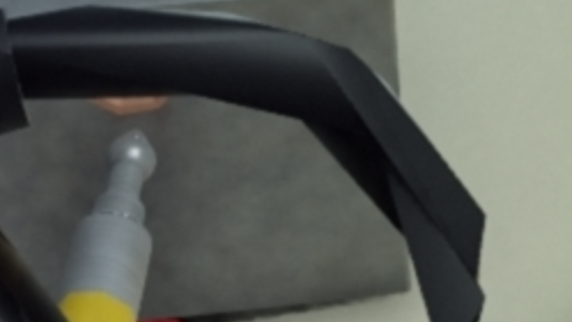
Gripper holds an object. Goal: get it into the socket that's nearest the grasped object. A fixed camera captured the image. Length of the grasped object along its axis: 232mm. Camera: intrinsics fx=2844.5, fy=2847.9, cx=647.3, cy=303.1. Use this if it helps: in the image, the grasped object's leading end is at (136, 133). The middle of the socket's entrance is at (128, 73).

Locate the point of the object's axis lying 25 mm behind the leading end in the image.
(102, 285)
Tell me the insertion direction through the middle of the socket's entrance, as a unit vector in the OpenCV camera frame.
[-0.17, -0.69, 0.70]
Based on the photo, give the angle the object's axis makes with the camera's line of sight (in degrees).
45 degrees
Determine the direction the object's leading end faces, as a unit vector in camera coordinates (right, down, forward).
[0.03, -0.73, 0.68]
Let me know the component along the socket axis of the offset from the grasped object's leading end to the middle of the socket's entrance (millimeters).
8.3 mm
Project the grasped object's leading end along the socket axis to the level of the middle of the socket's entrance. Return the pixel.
(133, 89)
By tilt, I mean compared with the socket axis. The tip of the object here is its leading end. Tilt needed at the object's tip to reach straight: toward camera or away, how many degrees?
Away, 3°
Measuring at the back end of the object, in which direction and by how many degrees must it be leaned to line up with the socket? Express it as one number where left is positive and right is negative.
-11°
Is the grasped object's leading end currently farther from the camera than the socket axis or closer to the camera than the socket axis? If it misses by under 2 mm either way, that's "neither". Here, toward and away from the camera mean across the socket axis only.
Farther
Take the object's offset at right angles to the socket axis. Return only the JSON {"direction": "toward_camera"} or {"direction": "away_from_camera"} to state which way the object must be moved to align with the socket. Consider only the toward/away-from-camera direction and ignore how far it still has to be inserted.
{"direction": "toward_camera"}
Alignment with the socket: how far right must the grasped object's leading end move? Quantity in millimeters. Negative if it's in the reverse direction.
-0.4
